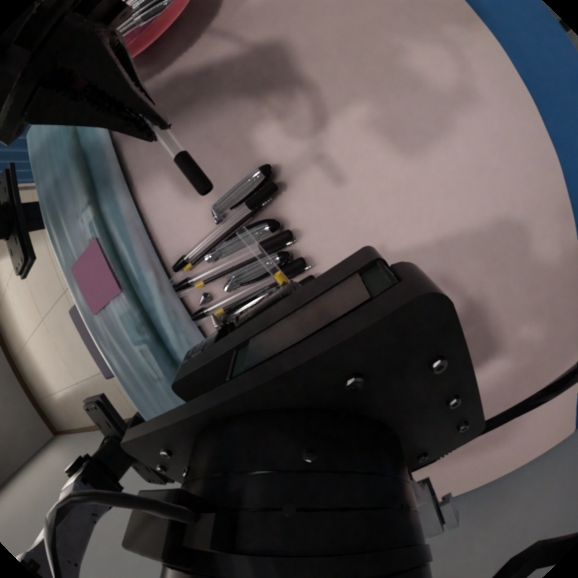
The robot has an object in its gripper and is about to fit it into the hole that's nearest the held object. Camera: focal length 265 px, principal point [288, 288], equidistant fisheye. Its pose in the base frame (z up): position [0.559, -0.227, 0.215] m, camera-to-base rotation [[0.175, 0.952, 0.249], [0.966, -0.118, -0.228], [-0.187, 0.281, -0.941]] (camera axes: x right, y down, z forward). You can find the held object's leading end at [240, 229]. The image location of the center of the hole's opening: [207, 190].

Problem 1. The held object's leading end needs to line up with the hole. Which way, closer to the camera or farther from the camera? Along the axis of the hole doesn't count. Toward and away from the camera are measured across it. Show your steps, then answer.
Leading end at [240, 229], hole at [207, 190]
Gap along the axis ≈ 28.9 mm
Pushed straight in, it lands at [206, 189]
Its miss has a component of 1.9 px closer to the camera
Scale that way ≈ 0.59 px/mm
Offset = 1.9 / 0.59 = 3.2 mm
Final answer: Farther

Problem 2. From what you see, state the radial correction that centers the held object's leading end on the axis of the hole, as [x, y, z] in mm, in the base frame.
[0.5, -1.2, -2.9]

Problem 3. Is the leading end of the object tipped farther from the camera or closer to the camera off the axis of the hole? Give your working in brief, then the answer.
If it were straight, the object would be seen about 82° from end-on
It's seen about 94° from end-on
Its rear end leans 94 - 82 = 12° farther from the camera, so its leading end points closer to the camera
Final answer: Closer

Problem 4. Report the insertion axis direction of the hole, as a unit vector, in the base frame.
[-0.87, -0.48, 0.05]

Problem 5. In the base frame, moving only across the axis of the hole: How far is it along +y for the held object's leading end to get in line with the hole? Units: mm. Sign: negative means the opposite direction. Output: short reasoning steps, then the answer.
Move right ≈ -0.3 mm, along [-0.47, 0.82, -0.32]
Move farther from the camera ≈ 3.2 mm, along [0.12, -0.31, -0.94]
y: -0.3 × 0.82 + 3.2 × -0.31 = -1.2 mm
Final answer: -1.2

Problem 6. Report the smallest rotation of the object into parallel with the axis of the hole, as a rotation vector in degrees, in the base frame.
[6, -10, 4]

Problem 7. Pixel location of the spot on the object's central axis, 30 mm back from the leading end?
[275, 272]

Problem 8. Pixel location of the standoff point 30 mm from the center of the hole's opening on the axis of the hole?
[241, 232]

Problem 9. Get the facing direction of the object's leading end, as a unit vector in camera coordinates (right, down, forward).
[-0.60, -0.72, -0.36]

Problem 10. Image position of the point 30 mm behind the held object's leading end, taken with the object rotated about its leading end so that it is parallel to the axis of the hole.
[277, 274]

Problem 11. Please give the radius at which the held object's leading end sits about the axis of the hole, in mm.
3.2 mm
